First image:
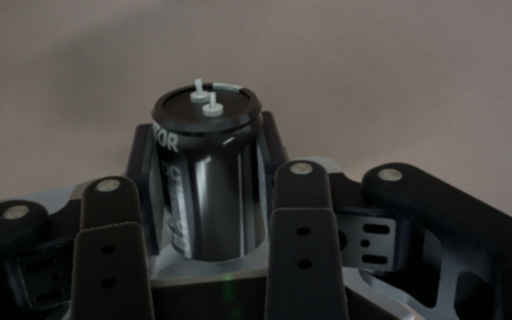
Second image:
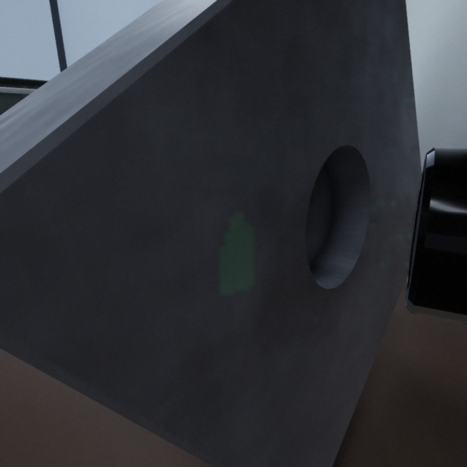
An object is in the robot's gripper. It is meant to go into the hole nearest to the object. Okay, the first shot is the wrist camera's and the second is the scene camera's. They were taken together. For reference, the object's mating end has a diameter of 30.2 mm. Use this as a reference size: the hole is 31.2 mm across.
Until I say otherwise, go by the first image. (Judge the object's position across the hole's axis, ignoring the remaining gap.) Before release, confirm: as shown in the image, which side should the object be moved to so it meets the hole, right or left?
Left
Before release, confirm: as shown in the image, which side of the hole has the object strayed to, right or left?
Right
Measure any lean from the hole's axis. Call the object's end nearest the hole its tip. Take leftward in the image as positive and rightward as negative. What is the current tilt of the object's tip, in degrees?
-15°
